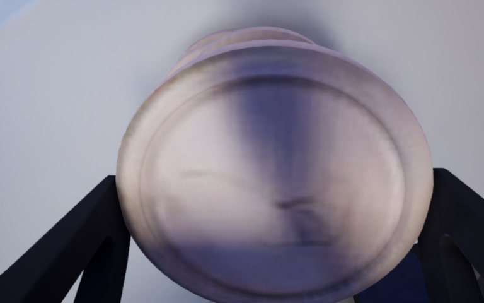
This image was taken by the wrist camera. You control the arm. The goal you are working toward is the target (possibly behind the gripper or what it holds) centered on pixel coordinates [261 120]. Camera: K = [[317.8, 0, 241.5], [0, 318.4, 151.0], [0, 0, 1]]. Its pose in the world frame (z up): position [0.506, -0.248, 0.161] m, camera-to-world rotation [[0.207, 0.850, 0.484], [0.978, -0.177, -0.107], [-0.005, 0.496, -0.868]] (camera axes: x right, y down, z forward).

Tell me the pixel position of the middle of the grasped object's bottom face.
[268, 189]
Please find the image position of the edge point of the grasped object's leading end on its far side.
[279, 290]
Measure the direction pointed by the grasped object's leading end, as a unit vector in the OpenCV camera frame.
[0.07, -0.44, 0.90]
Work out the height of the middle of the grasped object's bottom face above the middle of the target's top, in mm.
62.8 mm
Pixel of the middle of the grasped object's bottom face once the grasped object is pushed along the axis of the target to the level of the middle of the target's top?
[258, 105]
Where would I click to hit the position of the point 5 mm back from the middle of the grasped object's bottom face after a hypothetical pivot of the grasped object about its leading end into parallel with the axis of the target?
[269, 200]
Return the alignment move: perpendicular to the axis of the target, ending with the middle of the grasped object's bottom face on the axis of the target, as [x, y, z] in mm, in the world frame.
[7.6, 0.1, 0.0]
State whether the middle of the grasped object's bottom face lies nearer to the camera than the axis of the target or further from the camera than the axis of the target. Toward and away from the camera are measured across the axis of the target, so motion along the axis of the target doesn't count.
nearer
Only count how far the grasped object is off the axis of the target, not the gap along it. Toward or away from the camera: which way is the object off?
Toward the camera
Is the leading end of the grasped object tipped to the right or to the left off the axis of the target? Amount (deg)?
right, 3°
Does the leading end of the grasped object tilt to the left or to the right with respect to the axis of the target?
right
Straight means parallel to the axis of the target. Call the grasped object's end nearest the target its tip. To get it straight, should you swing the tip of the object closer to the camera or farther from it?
closer
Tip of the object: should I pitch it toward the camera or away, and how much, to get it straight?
Toward, 4°
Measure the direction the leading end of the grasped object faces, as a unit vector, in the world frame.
[0.08, 0.05, -1.00]
